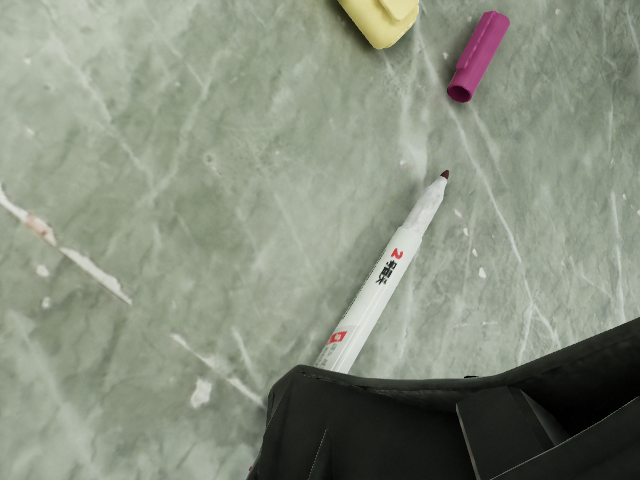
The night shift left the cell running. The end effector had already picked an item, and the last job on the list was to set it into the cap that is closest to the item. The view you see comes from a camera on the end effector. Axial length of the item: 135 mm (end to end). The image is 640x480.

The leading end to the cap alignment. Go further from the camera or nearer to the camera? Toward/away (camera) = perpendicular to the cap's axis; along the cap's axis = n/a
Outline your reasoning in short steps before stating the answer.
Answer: Leading end at (447, 170), cap at (459, 93)
Gap along the axis ≈ 32.8 mm
Pushed straight in, it lands at (479, 106)
Its miss has a component of 3.2 px further from the camera
Scale that way ≈ 1.53 px/mm
Offset = 3.2 / 1.53 = 2.1 mm
Answer: Nearer

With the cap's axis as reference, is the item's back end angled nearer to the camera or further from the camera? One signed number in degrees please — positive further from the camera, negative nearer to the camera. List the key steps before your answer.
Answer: If it were straight, the item would be seen about 62° from end-on
It's seen about 50° from end-on
Its back end leans 62 - 50 = 12° nearer to the camera, so its leading end points further from the camera
Answer: -12

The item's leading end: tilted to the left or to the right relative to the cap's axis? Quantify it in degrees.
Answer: Right, 4 degrees
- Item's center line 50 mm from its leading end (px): (391, 266)
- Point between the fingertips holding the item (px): (332, 378)
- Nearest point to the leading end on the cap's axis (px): (426, 157)
